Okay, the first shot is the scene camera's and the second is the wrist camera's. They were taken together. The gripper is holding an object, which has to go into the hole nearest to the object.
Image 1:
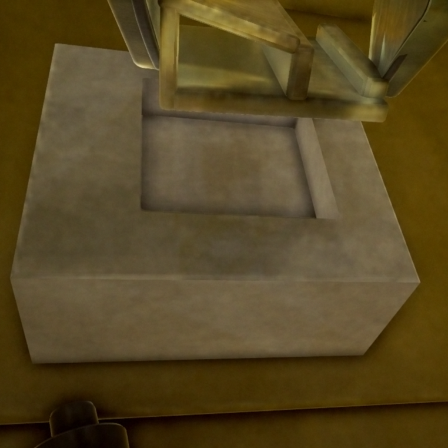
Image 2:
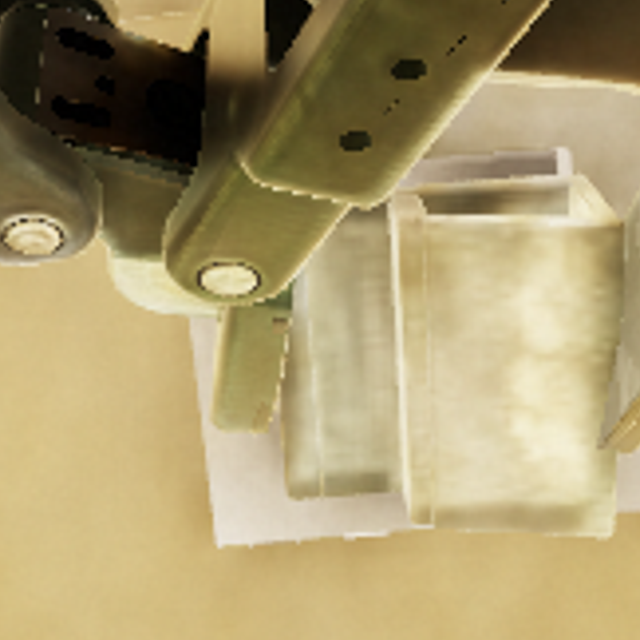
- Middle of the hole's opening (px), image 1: x=235, y=143
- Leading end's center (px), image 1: x=259, y=77
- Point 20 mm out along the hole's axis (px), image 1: x=251, y=72
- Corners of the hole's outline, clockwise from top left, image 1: x=142, y=77, x=305, y=94, x=340, y=219, x=139, y=210
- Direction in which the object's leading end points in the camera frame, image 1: [-0.13, 0.81, 0.57]
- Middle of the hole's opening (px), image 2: x=435, y=311
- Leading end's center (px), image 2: x=430, y=336
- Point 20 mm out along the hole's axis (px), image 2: x=447, y=332
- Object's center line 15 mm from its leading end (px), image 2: x=447, y=388
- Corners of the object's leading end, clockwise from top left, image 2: x=257, y=196, x=585, y=171, x=579, y=463, x=286, y=489
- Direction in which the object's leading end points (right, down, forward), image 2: [0.01, -0.53, 0.85]
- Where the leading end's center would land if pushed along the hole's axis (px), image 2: x=421, y=316
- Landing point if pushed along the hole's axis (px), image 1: x=243, y=142
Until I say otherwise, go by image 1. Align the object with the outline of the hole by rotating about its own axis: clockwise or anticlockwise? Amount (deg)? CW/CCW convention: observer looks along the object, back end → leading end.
Anticlockwise, 1.2°
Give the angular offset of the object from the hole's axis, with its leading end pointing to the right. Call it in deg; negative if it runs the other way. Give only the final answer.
6.8
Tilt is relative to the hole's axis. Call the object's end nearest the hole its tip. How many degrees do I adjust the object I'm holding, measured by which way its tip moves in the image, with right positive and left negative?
-6.8°
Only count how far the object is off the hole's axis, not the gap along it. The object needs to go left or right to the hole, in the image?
Left
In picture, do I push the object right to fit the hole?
No
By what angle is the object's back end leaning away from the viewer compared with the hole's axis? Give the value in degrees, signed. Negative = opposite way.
14.7
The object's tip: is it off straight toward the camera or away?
Toward, by 14.7°.
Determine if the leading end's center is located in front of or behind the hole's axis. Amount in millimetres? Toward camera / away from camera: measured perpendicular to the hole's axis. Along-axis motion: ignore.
Behind, 1 mm
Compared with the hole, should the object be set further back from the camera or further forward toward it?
Further forward
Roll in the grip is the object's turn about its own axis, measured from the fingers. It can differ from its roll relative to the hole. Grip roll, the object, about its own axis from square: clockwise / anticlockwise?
Anticlockwise
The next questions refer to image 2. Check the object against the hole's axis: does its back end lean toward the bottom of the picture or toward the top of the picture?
Down
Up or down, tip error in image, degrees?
Up 15.5°
